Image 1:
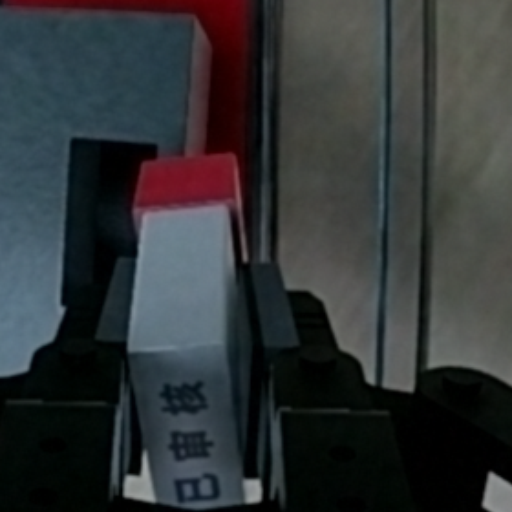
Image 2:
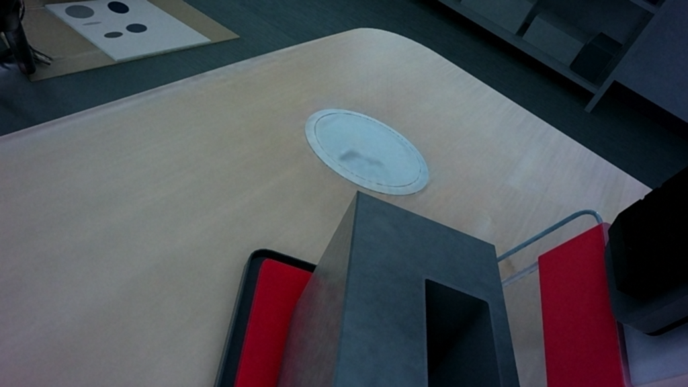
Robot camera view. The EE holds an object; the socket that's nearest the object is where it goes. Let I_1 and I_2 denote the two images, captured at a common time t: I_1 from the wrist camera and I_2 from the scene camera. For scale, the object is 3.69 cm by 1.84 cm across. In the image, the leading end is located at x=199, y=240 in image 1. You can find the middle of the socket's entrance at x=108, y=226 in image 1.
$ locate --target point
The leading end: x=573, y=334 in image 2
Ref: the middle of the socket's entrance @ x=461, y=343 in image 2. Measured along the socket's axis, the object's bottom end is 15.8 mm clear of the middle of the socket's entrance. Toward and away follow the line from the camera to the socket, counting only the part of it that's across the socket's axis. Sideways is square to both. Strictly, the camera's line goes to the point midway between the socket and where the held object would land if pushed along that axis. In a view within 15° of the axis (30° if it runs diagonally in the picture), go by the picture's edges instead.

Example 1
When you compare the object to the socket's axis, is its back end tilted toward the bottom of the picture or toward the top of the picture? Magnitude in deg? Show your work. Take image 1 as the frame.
Leading end at x=199, y=240
50 mm back along its center line: x=193, y=387
If it were straight, that would be at x=171, y=268
The difference has a component of 123.7 px toward the bottom of the picture
At about 6.47 px/mm, that's 123.7 / 6.47 = 19.1 mm
Its back end leans asin(19.1 / 50) = 22° that way, so its leading end points toward the top of the picture
Final answer: 22° down
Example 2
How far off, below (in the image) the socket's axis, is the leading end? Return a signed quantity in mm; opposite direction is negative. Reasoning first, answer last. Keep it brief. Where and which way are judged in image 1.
Leading end at x=199, y=240, socket at x=108, y=226
Gap along the axis ≈ 15.8 mm
Pushed straight in, it lands at x=204, y=234
Its miss has a component of 7.8 px toward the bottom of the picture
Scale that way ≈ 4.55 px/mm
Offset = 7.8 / 4.55 = 1.7 mm
Final answer: 1.7
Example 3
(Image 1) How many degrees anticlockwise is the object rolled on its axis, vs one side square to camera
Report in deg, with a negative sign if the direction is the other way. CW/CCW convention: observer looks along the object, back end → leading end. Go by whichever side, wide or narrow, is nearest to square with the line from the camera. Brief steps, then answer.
Across its leading end, its midline runs from x=153, y=244 to x=244, y=236
Square to the camera, that would run from x=153, y=238 to x=244, y=242
So it's rolled about 9° anticlockwise
Final answer: 9
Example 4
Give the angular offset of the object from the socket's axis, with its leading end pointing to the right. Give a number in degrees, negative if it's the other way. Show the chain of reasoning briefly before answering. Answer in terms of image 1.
Leading end at x=199, y=240
50 mm back along its center line: x=193, y=387
If it were straight, that would be at x=171, y=268
The difference has a component of 18.6 px to the right
At about 6.56 px/mm, that's 18.6 / 6.56 = 2.8 mm
Its back end leans asin(2.8 / 50) = 3° that way, so its leading end points to the left
Final answer: -3
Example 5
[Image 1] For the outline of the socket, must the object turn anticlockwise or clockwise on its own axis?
clockwise
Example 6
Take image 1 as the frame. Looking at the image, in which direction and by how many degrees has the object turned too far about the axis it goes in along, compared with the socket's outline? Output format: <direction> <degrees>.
counterclockwise 9
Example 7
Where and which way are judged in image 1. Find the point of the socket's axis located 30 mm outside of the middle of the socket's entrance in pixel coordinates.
x=80, y=236
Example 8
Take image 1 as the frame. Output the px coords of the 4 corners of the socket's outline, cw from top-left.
x=70, y=136, x=158, y=142, x=146, y=315, x=60, y=307
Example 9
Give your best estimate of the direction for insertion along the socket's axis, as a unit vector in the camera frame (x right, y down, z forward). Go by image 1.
[0.08, -0.02, 1.00]
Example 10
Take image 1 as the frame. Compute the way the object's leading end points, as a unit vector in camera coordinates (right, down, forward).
[0.01, -0.40, 0.91]
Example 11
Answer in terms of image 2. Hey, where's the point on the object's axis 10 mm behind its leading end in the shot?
x=604, y=323
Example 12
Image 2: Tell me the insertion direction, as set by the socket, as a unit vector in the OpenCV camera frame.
[-0.39, 0.74, 0.56]
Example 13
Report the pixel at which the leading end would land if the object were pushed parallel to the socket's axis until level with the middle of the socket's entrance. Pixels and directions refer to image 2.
x=536, y=371
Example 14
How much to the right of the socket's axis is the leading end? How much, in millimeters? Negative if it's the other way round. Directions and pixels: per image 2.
17.6
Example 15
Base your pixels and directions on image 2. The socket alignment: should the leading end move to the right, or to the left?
left
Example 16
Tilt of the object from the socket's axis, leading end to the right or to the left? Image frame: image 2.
left
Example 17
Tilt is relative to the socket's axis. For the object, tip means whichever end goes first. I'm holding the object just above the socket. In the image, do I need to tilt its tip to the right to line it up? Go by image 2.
Yes
